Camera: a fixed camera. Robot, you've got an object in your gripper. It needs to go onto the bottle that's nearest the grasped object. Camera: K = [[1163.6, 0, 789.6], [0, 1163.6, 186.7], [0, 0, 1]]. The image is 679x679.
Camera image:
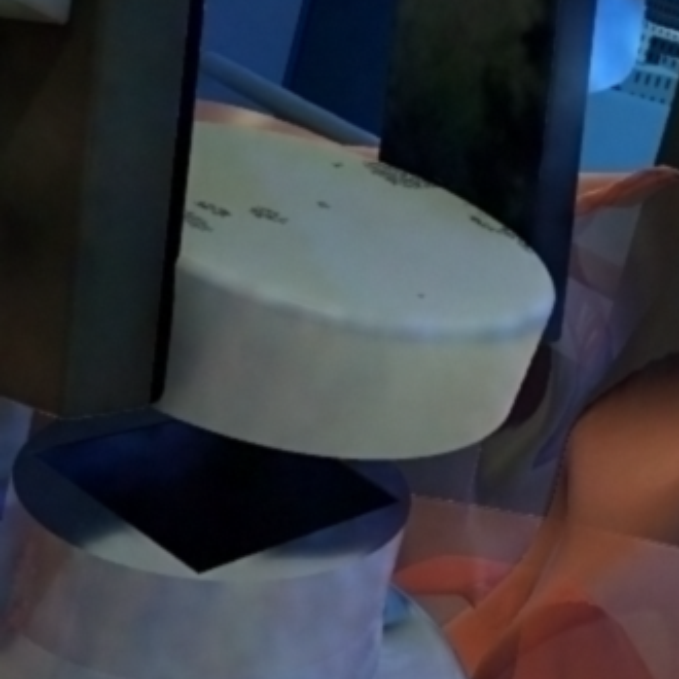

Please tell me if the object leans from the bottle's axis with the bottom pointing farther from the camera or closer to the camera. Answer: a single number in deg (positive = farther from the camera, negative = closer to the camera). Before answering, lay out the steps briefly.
Bottom at (295, 330)
10 mm back along its center line: (334, 228)
If it were straight, that would be at (323, 223)
The difference has a component of 2.0 px closer to the camera
At about 3.41 px/mm, that's 2.0 / 3.41 = 0.6 mm
Its top leans asin(0.6 / 10) = 3° that way, so its bottom points farther from the camera
Answer: +3
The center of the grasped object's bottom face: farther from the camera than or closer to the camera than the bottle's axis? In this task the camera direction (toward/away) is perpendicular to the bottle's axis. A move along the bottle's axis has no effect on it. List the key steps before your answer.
Bottom at (295, 330), bottle at (226, 476)
Gap along the axis ≈ 12.9 mm
Pushed straight on, it lands at (261, 464)
Its miss has a component of 17.4 px farther from the camera
Scale that way ≈ 5.66 px/mm
Offset = 17.4 / 5.66 = 3.1 mm
Answer: Farther
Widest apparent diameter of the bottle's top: 403 px
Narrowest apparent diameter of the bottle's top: 184 px
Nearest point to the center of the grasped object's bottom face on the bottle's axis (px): (261, 338)
